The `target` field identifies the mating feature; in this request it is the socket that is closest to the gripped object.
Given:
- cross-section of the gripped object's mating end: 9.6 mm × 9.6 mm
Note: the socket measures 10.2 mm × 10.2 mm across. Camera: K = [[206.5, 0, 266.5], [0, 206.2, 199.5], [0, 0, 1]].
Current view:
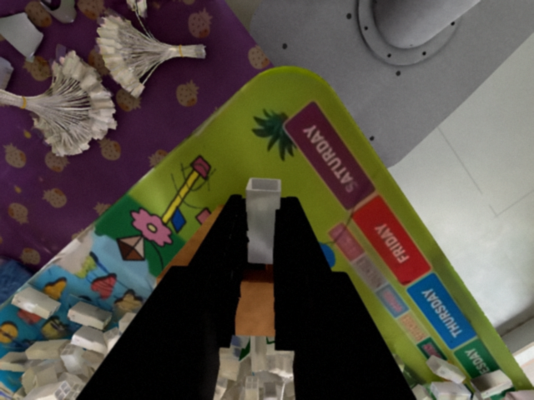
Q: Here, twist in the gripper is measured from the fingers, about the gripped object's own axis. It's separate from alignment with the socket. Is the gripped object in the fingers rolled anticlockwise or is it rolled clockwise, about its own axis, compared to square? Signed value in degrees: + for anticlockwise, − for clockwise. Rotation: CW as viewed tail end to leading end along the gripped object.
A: -2

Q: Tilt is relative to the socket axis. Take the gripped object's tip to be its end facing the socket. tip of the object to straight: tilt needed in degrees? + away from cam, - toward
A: -13°

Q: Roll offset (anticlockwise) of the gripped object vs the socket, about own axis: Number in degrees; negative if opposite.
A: -3
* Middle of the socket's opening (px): (252, 261)
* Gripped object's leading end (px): (261, 254)
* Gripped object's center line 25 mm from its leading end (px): (264, 187)
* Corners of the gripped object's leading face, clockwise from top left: (250, 245), (274, 246), (274, 264), (247, 262)
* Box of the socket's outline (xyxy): [235, 253, 267, 270]
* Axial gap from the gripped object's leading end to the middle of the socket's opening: 3.0 mm
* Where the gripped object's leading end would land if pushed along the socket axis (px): (261, 262)
